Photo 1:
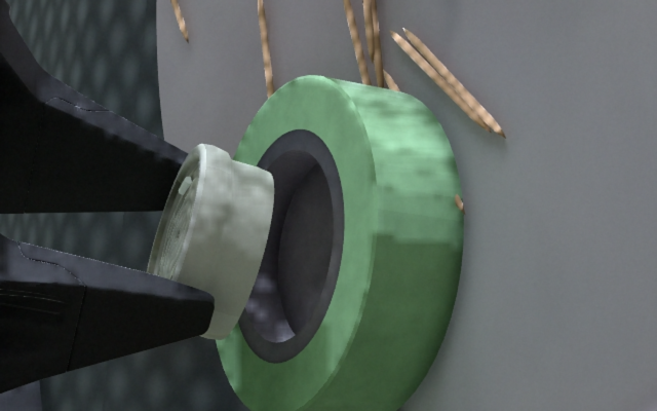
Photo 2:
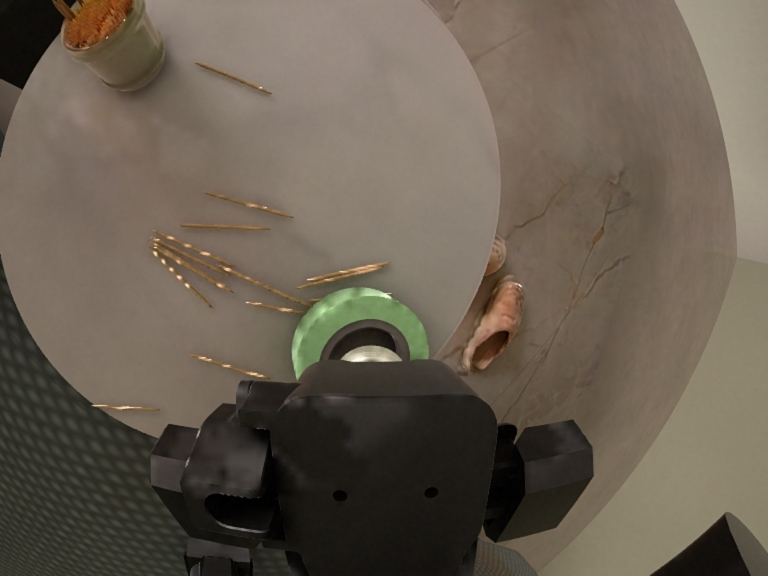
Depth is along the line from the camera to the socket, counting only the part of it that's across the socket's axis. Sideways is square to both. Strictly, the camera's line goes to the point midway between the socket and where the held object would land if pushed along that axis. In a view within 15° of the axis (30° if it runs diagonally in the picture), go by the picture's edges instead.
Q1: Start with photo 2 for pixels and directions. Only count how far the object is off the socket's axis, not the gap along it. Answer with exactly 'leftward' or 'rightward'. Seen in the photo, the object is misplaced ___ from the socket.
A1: leftward
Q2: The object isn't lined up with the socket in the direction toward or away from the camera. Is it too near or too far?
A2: Too far
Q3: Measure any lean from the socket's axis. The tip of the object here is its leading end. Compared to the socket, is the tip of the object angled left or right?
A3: Right.
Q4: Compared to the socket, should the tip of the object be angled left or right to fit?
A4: Left.
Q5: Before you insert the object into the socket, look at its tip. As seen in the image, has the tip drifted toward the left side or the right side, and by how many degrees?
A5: The right side, 15 degrees
